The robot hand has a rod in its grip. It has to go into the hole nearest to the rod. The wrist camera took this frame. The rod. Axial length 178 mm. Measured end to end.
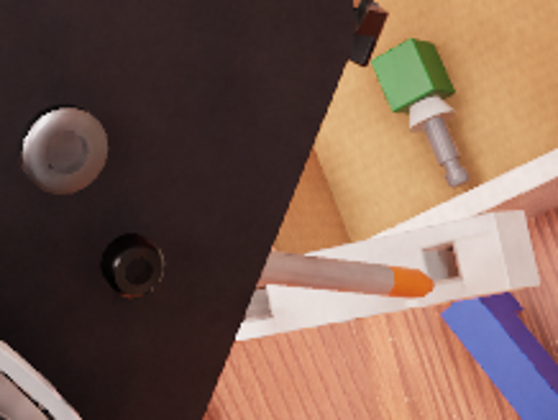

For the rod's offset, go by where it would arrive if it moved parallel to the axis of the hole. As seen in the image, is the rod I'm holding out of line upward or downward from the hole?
downward
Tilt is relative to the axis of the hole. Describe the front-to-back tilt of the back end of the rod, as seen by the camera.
Leaning away from the camera
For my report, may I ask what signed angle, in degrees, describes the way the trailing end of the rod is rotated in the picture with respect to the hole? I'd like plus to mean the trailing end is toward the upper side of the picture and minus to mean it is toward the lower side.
+5.7°
